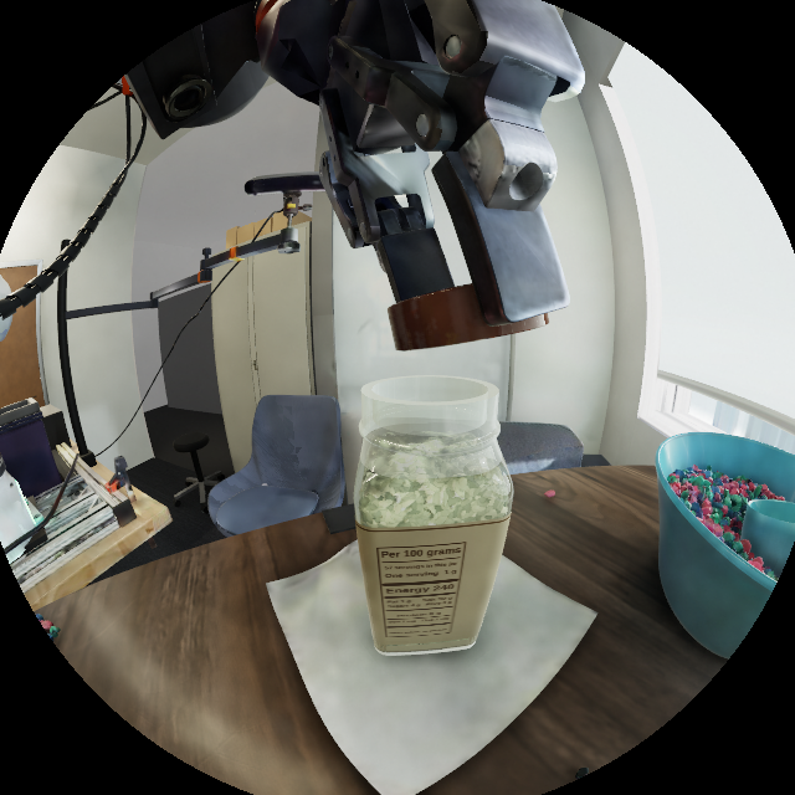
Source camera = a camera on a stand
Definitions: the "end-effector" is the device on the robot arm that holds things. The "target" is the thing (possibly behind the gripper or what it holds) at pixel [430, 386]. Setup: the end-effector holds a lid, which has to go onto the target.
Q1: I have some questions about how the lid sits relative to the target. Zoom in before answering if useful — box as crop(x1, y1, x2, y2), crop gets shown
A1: crop(260, 160, 630, 530)
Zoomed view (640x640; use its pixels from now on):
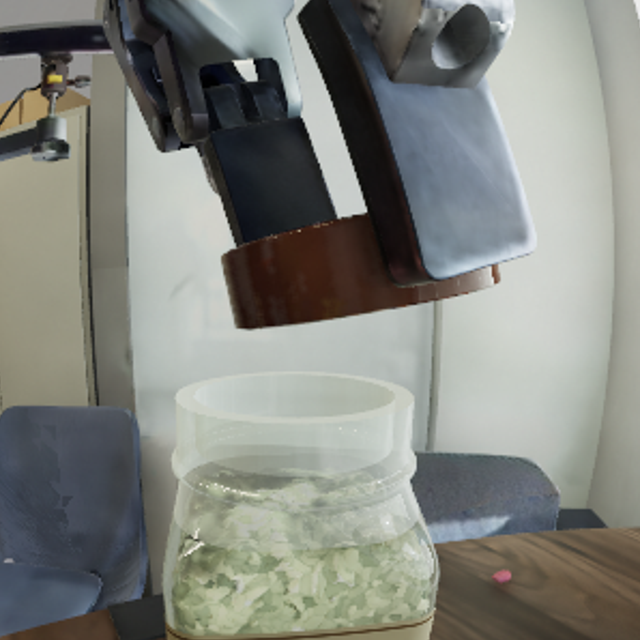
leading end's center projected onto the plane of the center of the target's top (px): [366, 385]
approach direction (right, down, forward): [0.02, 0.97, 0.24]
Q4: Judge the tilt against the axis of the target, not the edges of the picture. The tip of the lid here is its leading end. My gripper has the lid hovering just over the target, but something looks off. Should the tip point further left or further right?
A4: Further left.
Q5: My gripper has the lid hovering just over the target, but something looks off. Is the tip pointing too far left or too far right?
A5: Too far right.
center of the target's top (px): [294, 391]
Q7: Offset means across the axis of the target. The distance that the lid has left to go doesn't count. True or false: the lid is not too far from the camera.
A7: False
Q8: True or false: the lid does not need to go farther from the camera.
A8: True
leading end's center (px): [367, 300]
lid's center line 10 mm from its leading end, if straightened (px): [367, 240]
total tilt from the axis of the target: 12°
